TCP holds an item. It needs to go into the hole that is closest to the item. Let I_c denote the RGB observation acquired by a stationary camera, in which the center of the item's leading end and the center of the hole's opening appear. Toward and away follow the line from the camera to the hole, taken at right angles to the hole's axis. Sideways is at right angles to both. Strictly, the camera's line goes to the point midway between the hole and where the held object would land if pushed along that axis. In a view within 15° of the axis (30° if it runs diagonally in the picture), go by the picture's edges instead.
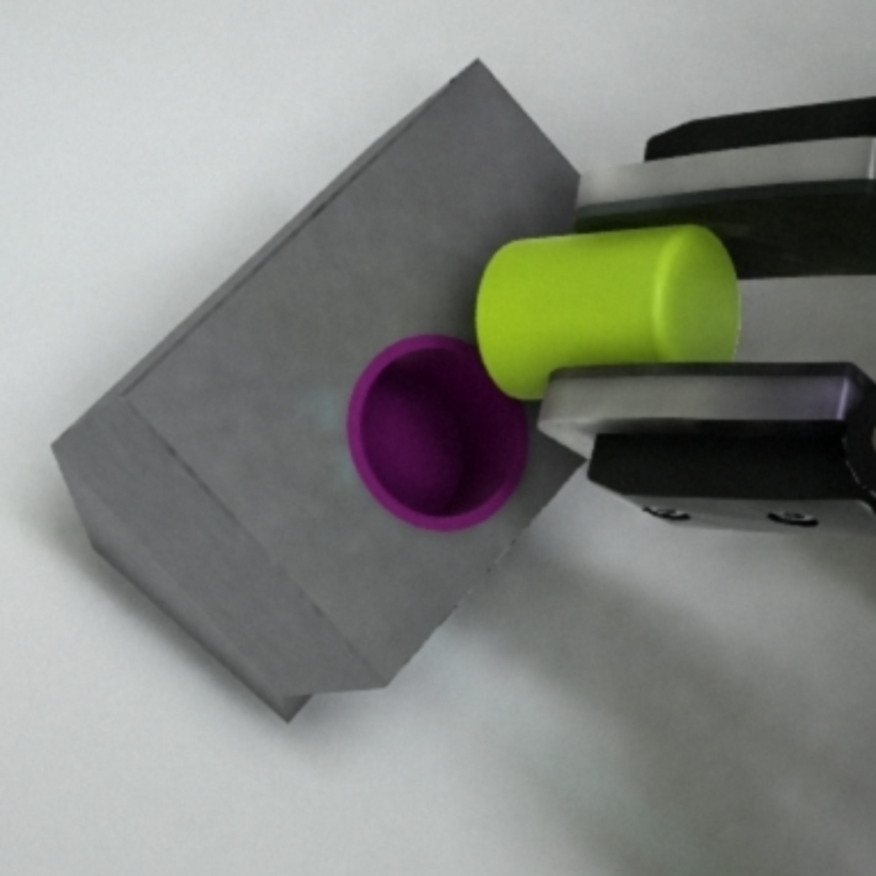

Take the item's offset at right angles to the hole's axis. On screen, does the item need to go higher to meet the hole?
No

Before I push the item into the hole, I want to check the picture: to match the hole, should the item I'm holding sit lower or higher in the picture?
lower

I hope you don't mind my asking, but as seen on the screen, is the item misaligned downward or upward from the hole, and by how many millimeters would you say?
Upward, 9 mm

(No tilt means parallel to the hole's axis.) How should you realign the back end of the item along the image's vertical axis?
Tilt it up

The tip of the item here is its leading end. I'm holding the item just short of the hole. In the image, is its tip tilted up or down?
Up

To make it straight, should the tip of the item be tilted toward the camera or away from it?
The tip should be tilted 21.6° away from the camera.

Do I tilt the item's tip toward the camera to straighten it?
No.

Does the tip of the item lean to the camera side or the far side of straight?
It leans to the camera side, by 21.6°.

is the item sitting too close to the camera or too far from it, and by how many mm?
too far from the camera, 12 mm

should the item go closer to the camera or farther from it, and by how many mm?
closer to the camera, 12 mm
